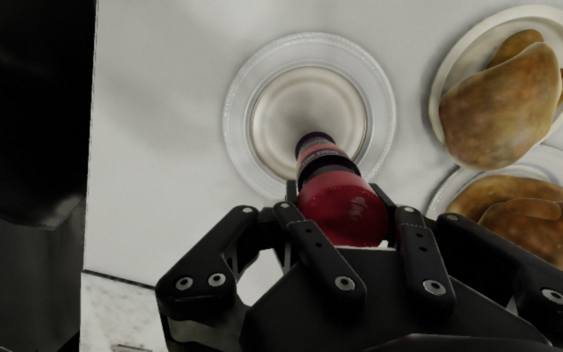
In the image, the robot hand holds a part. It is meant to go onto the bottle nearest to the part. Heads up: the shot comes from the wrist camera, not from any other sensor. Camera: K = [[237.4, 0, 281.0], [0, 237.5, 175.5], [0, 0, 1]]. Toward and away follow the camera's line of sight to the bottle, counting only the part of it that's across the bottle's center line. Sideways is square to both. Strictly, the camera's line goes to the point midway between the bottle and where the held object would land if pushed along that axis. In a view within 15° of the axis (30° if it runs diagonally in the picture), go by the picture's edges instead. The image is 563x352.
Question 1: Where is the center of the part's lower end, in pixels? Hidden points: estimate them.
(334, 208)
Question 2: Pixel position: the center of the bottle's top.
(332, 191)
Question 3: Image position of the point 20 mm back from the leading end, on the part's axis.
(341, 226)
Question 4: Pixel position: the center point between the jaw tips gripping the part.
(328, 192)
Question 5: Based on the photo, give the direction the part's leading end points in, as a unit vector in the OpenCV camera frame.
[0.02, -0.37, 0.93]
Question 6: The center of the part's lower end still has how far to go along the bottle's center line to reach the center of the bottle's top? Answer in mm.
30.5 mm
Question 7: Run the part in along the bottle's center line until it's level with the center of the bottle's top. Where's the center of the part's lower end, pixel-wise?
(327, 187)
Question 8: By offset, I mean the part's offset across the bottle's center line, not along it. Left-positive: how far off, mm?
2.4 mm
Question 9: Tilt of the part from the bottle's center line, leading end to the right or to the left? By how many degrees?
0°
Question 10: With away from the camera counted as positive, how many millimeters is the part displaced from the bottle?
-4.4 mm
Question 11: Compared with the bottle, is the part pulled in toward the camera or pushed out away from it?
Pulled in
